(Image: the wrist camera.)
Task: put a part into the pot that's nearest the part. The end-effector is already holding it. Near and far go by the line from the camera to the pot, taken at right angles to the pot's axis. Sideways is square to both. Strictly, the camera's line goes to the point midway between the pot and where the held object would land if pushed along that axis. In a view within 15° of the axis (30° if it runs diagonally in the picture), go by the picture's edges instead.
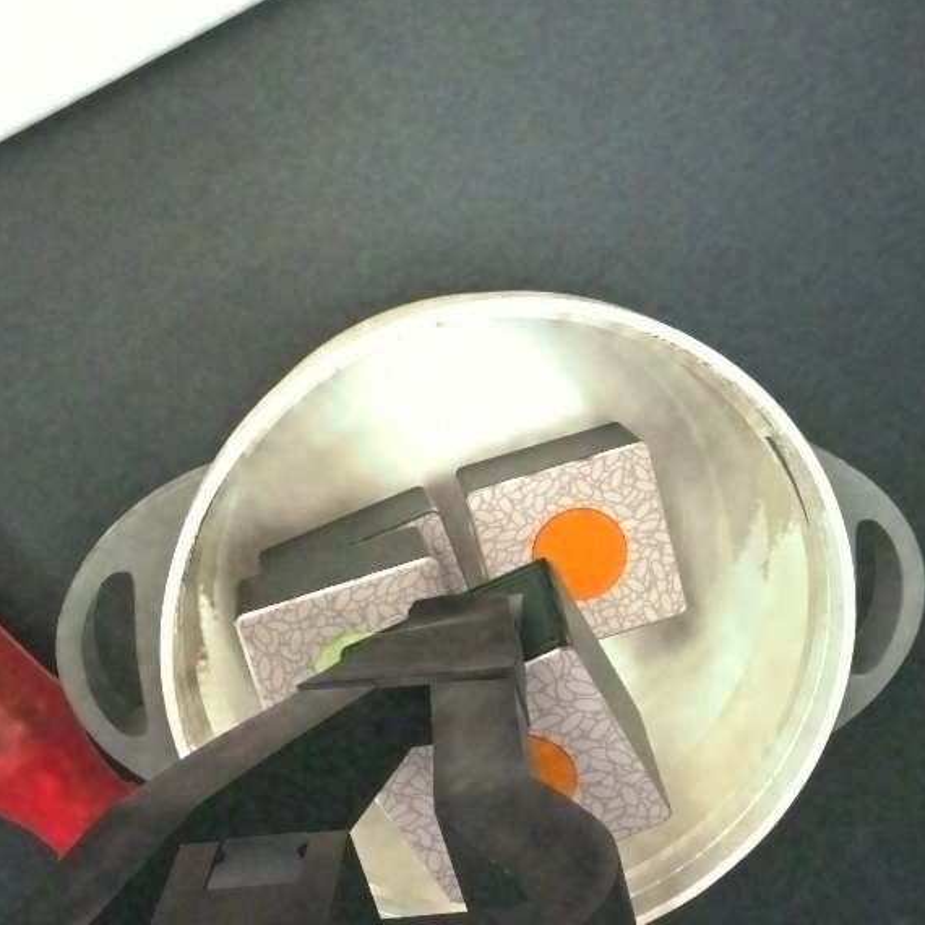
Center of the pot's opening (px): (519, 649)
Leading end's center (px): (491, 682)
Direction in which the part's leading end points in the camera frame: [-0.06, -0.46, 0.89]
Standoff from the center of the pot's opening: 9.7 mm
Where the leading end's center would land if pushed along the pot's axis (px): (482, 656)
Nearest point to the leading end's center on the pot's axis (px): (530, 674)
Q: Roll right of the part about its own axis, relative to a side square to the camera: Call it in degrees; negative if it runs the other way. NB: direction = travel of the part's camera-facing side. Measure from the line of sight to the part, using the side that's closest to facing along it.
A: -19
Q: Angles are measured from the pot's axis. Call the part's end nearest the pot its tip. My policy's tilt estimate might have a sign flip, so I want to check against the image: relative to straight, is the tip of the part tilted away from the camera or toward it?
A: The tip is tilted toward the camera.
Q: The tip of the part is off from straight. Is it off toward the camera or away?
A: toward
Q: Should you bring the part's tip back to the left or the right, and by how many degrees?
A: The left, 8°
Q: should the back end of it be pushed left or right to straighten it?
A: right
